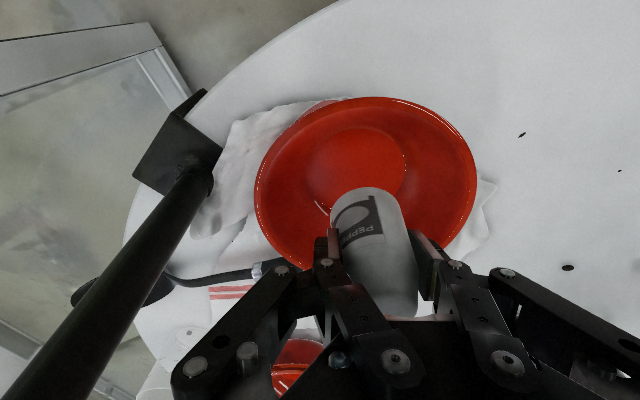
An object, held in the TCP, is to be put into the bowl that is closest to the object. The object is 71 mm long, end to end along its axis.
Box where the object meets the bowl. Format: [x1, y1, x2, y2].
[220, 0, 610, 390]
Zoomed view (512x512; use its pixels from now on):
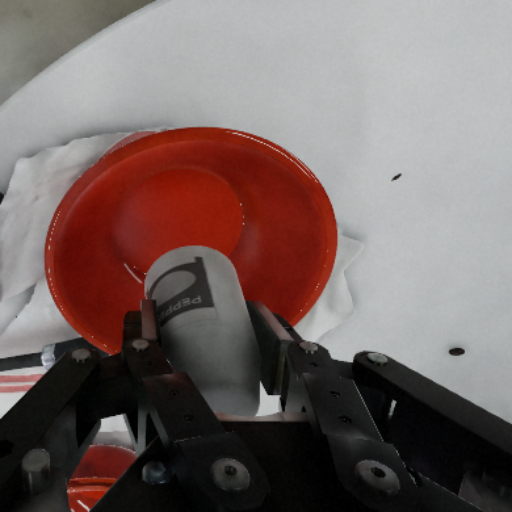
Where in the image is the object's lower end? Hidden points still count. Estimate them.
(190, 284)
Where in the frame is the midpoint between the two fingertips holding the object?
(196, 319)
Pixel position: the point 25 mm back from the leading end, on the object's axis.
(198, 319)
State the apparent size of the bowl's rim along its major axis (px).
274
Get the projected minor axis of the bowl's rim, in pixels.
221
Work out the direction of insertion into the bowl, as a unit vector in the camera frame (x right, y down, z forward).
[0.00, -0.56, 0.83]
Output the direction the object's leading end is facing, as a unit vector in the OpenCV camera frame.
[0.00, -0.55, 0.84]
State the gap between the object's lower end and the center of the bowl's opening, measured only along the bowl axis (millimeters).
30.2
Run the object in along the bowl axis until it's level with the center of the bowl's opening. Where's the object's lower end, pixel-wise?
(183, 251)
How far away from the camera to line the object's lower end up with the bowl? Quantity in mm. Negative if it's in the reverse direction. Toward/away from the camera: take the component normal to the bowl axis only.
16.2
